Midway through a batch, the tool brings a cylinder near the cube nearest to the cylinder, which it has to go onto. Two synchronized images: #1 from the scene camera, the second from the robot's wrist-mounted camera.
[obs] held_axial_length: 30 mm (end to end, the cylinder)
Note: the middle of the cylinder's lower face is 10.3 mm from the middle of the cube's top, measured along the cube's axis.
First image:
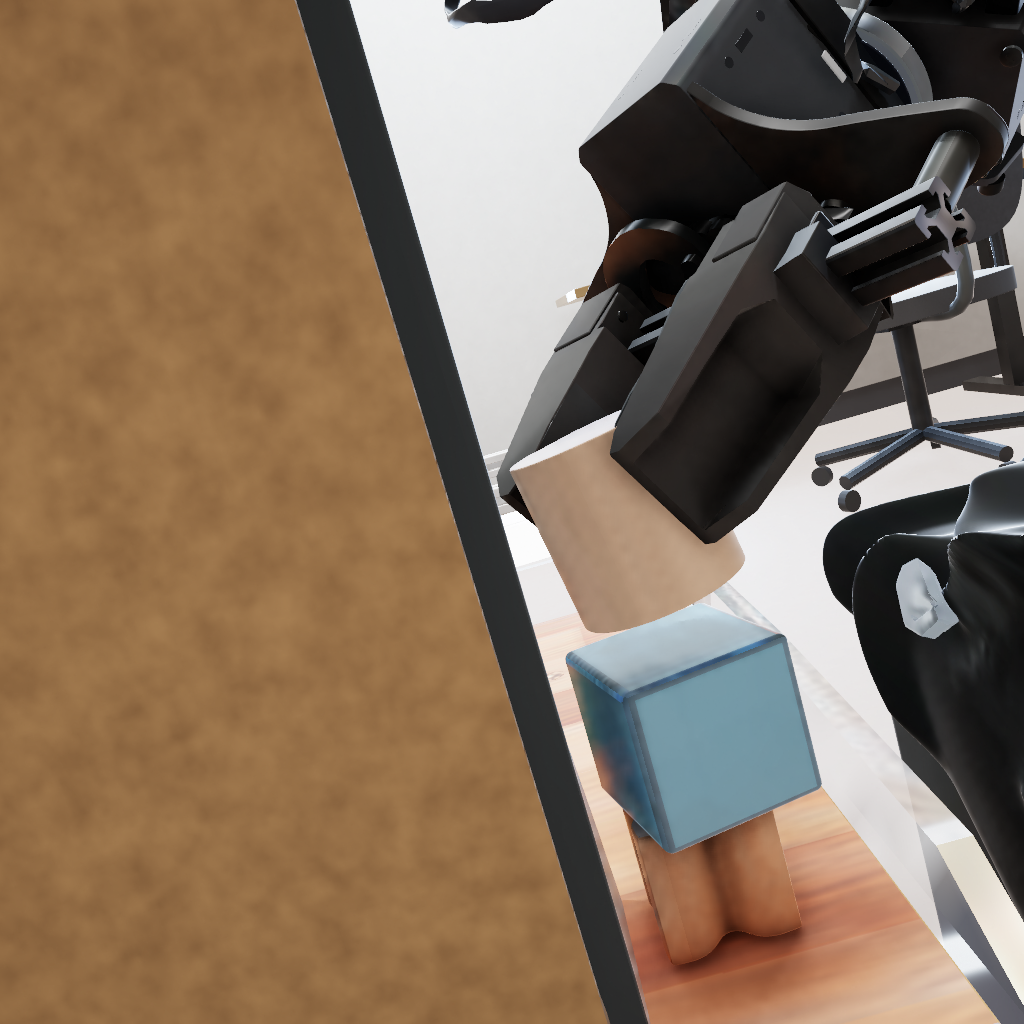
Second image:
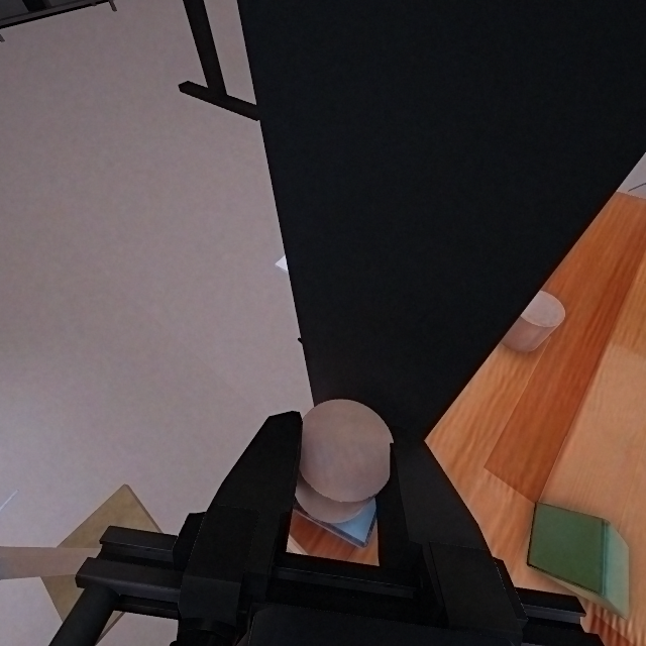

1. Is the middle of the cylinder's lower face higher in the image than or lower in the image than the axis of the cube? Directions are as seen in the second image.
higher
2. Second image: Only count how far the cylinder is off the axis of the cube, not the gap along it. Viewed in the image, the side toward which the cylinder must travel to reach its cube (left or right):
Right
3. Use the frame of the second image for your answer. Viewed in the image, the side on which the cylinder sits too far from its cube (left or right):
Left
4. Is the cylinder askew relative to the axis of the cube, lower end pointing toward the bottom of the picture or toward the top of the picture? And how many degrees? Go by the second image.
6° down
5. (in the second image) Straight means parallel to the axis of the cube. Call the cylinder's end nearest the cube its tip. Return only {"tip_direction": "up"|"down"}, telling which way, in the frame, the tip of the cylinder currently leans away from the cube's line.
{"tip_direction": "down"}
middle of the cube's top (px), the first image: [667, 643]
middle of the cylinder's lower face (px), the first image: [664, 591]
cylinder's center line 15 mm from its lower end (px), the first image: [626, 511]
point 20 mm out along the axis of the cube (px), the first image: [638, 534]
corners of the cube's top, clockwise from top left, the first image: [560, 652], [703, 599], [789, 631], [623, 697]
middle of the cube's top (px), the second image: [343, 485]
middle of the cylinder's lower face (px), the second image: [332, 475]
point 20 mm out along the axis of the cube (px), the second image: [343, 475]
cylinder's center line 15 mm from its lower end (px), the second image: [338, 461]
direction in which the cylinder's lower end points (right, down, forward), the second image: [-0.10, 0.65, 0.76]
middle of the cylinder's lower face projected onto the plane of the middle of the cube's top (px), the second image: [333, 480]
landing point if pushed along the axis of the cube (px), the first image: [679, 647]
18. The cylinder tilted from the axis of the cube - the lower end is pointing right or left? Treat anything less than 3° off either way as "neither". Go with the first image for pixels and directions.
right
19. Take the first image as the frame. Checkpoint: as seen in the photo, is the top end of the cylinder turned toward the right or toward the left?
left
